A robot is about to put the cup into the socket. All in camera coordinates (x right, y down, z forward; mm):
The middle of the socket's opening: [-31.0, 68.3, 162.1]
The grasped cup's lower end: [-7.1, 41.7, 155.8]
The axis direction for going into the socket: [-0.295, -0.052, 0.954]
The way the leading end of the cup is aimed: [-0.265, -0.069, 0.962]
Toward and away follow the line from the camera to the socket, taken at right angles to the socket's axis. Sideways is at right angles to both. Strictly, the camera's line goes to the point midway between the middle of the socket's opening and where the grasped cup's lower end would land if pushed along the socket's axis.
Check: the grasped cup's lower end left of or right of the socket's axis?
right
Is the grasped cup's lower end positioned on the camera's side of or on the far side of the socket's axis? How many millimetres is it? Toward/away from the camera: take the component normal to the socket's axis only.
camera's side, 16 mm
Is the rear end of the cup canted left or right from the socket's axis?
left
